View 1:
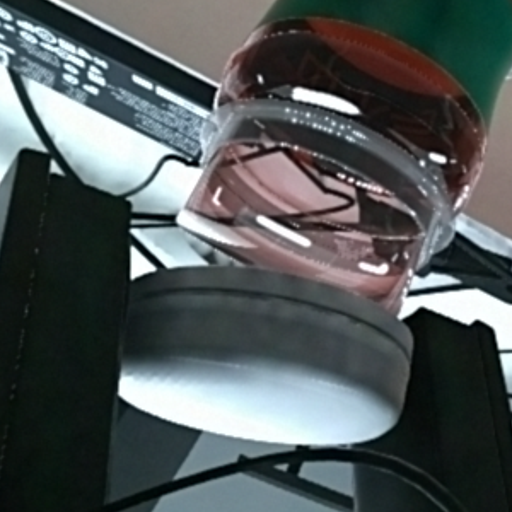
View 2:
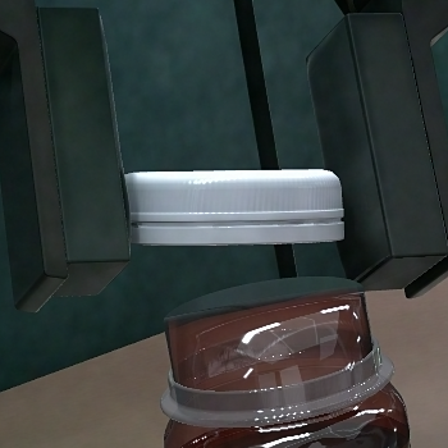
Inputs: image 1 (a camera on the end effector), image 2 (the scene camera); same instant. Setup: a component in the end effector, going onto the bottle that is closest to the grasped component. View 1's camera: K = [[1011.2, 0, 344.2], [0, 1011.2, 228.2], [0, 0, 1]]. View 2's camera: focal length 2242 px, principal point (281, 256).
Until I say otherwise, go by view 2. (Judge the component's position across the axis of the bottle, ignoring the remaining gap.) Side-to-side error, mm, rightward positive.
-4.1 mm

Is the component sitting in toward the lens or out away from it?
out

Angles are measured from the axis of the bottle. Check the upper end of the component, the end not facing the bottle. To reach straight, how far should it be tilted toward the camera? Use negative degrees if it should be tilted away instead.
11°

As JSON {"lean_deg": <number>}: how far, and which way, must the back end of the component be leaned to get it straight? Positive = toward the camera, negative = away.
{"lean_deg": 11}

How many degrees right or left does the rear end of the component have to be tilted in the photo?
8° left.

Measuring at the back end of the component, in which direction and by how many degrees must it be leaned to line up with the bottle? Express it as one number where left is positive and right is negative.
+8°

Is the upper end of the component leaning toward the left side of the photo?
No
